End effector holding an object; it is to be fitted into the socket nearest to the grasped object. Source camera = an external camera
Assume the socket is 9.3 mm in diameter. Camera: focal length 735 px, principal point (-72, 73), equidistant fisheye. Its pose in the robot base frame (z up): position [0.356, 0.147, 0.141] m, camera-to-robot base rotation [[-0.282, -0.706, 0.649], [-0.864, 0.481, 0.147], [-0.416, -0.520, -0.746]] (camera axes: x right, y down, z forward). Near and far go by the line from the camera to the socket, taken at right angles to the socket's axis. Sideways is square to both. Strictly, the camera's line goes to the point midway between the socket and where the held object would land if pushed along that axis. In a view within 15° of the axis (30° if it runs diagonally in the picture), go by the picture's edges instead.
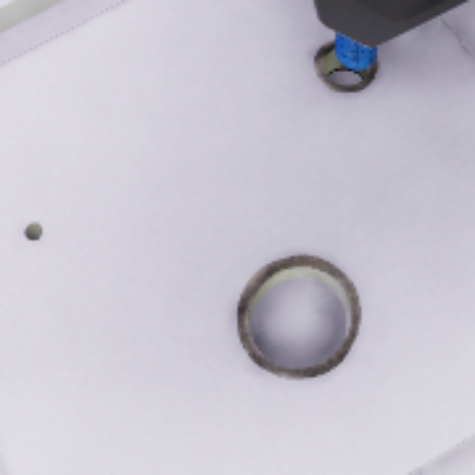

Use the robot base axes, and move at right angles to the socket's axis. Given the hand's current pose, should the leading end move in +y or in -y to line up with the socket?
+y

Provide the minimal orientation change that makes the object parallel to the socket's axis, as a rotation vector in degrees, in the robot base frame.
[0, -1, 0]

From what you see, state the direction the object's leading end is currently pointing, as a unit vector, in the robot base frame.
[-0.01, -0.01, -1.00]

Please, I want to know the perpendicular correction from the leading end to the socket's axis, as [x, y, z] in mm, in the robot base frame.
[0.6, 1.7, 0.0]

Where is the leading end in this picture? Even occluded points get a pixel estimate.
(355, 52)

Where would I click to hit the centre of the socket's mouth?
(346, 64)

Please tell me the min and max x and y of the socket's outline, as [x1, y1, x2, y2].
[323, 44, 369, 85]

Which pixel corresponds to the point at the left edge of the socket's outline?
(322, 62)

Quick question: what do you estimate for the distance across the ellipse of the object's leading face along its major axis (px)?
42 px

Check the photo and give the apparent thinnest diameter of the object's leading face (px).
36 px

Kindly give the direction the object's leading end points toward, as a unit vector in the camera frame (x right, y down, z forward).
[0.43, 0.52, 0.74]

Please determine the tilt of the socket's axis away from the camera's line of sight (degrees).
32°

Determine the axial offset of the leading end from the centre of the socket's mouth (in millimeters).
4 mm

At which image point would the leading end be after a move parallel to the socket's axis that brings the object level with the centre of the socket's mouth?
(354, 62)
